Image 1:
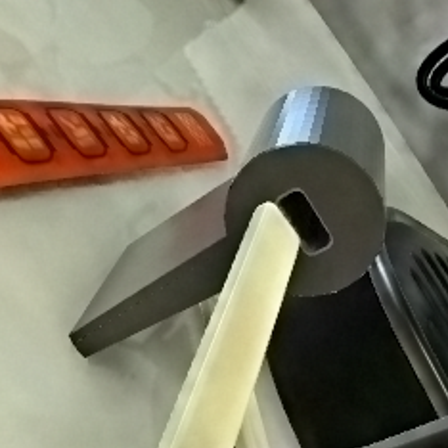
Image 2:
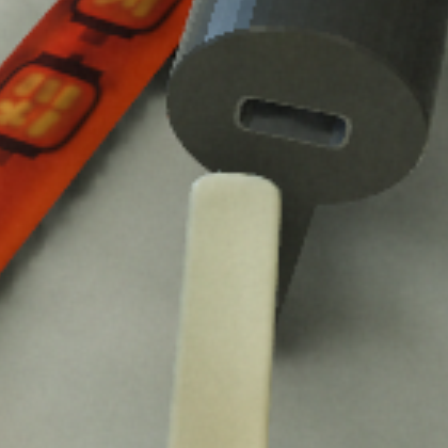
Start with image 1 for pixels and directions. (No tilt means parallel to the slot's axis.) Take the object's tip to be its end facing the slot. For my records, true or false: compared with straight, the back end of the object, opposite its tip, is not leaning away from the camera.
False
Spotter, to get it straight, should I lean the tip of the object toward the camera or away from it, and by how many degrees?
Away from the camera, 15°
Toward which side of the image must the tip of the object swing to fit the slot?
Left
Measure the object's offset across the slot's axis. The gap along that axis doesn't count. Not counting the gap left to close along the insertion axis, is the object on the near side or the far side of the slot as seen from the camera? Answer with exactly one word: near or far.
near
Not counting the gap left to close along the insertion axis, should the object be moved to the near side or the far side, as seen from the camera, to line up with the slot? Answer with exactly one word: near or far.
far
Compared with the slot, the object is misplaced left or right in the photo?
Left
